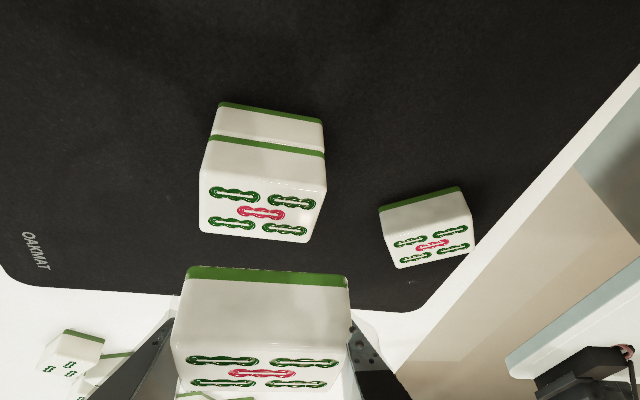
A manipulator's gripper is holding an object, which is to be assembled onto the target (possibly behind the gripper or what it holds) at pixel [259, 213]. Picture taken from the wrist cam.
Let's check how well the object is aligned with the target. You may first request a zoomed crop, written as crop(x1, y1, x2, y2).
crop(80, 60, 420, 400)
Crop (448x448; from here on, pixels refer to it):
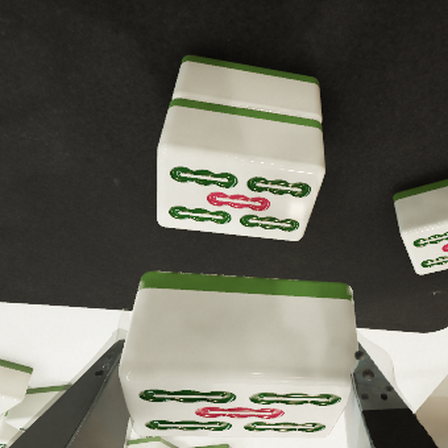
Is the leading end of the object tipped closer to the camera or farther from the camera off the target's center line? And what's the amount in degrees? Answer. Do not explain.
Farther, 1 deg
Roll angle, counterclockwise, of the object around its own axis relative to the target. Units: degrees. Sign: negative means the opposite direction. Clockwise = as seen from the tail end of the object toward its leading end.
4
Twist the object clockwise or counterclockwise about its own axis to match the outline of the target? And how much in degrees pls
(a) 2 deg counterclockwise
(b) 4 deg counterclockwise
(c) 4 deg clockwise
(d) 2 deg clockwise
c
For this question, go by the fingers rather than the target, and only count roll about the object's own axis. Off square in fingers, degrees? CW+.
+8°
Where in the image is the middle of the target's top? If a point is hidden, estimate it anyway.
[236, 201]
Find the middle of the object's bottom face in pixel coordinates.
[245, 314]
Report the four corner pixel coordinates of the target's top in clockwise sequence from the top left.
[158, 146], [326, 172], [298, 245], [155, 227]
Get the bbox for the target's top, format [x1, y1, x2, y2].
[155, 146, 326, 245]
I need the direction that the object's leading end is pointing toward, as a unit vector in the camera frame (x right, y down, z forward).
[-0.04, -0.72, 0.70]
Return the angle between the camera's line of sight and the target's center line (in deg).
49 deg
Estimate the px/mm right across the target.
3.6
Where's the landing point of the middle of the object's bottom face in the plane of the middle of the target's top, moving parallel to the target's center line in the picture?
[252, 201]
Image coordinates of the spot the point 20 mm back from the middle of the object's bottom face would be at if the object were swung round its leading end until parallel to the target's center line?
[239, 404]
